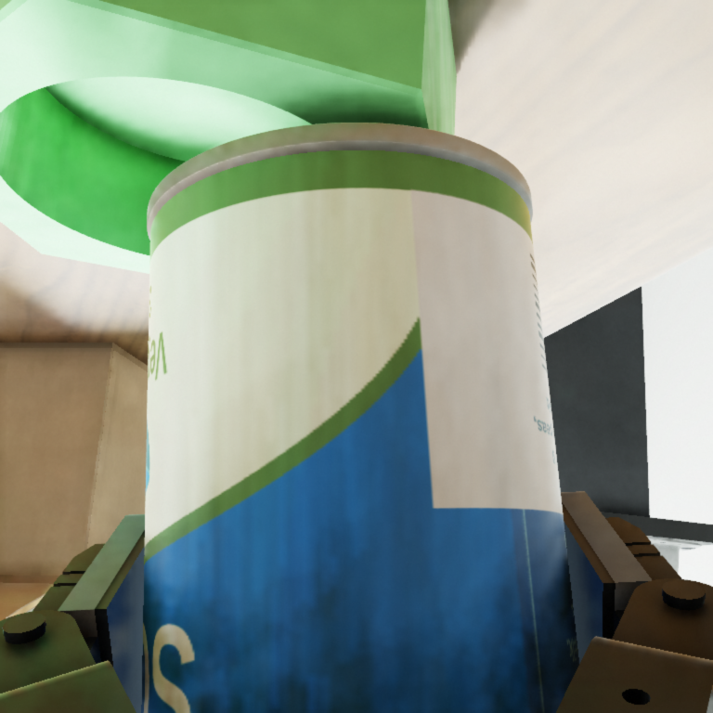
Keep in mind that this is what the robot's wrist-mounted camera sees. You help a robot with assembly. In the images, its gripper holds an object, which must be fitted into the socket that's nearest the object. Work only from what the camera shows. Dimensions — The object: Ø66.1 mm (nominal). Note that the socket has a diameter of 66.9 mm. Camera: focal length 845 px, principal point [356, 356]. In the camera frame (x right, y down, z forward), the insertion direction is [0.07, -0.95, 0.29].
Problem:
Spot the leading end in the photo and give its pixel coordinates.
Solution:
[340, 221]
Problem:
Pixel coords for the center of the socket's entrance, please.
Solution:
[188, 191]
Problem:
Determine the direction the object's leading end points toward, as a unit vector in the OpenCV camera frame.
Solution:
[-0.05, -0.96, 0.27]
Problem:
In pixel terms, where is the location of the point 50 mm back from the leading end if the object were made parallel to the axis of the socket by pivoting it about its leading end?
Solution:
[317, 507]
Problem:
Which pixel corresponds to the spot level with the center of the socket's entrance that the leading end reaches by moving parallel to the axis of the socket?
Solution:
[342, 198]
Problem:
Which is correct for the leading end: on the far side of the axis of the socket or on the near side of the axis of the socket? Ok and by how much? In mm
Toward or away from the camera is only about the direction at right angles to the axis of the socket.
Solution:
Near side, 5.0 mm
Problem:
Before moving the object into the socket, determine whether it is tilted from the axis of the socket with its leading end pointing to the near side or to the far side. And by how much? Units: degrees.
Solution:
Near side, 1°
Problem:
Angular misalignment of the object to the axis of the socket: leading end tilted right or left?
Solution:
Left
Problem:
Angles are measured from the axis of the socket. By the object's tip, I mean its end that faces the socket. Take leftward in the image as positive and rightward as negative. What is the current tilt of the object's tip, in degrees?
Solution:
7°
